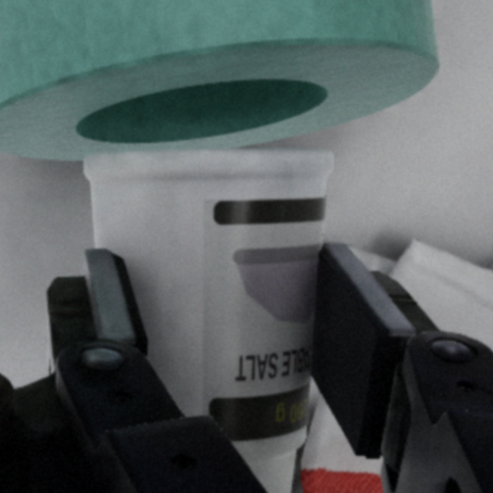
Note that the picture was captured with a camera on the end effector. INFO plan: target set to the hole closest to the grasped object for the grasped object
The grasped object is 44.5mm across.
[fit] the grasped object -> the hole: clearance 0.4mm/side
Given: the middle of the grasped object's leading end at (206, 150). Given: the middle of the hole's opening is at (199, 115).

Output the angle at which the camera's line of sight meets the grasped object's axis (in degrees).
89°

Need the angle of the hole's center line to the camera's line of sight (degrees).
78°

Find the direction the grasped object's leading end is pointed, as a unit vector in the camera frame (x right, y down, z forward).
[-0.01, -0.99, -0.15]

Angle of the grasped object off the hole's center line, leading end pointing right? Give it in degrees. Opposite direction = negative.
+7

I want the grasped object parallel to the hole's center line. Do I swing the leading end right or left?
left

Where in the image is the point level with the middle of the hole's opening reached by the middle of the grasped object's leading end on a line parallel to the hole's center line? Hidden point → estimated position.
(202, 115)

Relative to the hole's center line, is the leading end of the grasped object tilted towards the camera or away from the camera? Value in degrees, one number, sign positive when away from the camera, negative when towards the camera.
-9

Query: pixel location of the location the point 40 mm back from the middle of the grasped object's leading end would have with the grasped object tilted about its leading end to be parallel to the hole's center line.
(230, 370)

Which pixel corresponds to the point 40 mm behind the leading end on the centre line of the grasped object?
(202, 367)

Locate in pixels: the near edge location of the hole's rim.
(195, 85)
